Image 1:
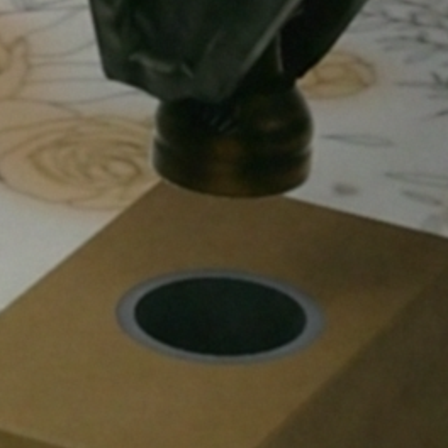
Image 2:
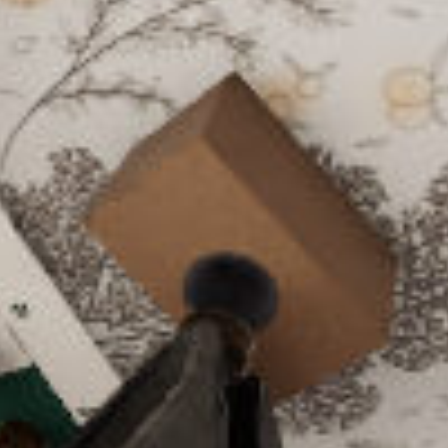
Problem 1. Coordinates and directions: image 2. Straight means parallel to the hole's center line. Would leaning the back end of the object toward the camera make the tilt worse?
No
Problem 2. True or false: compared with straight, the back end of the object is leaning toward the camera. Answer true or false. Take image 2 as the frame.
false
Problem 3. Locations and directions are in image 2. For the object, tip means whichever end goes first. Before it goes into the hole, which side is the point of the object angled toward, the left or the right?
It's angled toward the left.
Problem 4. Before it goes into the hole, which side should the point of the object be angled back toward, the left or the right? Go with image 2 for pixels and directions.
It should be angled back toward the right.
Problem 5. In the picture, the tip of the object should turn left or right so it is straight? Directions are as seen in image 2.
right
